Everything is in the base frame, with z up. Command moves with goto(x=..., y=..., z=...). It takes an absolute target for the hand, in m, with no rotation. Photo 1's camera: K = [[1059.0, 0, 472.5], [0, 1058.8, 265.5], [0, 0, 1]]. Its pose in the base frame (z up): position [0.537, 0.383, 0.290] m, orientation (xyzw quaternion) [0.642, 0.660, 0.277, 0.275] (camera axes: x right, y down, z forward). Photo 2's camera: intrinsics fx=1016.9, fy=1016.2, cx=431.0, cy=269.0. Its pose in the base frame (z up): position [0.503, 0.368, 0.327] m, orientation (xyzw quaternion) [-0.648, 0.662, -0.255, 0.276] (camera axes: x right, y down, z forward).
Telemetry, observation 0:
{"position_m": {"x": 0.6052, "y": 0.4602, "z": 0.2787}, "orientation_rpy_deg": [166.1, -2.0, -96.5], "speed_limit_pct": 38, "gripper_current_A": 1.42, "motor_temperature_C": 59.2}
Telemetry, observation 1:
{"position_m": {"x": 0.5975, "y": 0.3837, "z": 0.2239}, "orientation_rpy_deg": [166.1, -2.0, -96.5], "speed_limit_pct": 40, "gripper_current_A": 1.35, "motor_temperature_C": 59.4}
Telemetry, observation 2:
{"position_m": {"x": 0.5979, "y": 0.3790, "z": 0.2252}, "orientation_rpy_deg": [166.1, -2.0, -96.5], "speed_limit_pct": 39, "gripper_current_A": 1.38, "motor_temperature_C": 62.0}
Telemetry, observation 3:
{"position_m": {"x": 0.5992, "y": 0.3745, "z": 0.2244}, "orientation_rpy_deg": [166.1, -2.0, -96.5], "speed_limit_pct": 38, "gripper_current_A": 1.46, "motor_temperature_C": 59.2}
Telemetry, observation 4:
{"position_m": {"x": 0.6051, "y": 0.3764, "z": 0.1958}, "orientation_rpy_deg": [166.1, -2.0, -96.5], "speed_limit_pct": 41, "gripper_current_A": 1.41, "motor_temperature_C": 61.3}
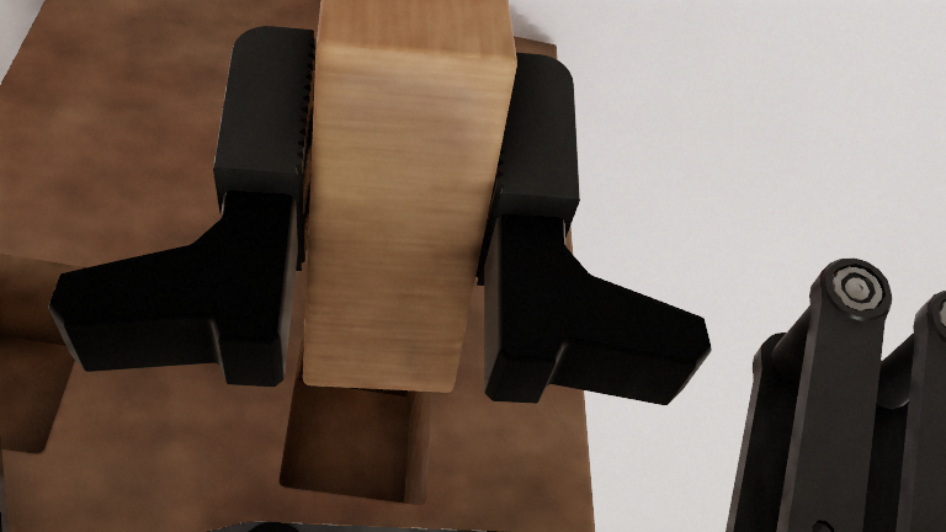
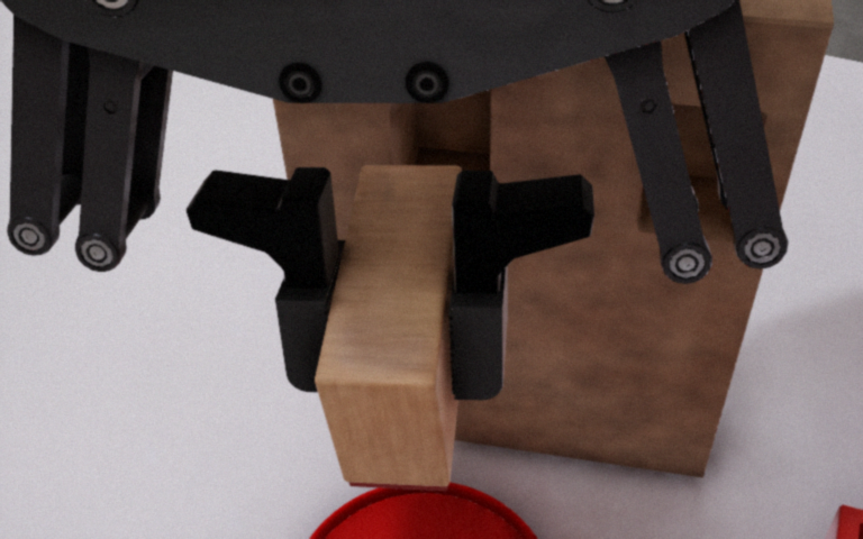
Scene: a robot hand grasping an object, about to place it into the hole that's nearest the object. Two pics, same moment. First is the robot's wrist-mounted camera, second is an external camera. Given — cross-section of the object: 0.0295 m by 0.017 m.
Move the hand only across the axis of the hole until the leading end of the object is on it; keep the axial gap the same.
goto(x=0.6055, y=0.3782, z=0.1908)

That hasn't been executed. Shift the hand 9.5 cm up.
goto(x=0.6051, y=0.3764, z=0.2908)
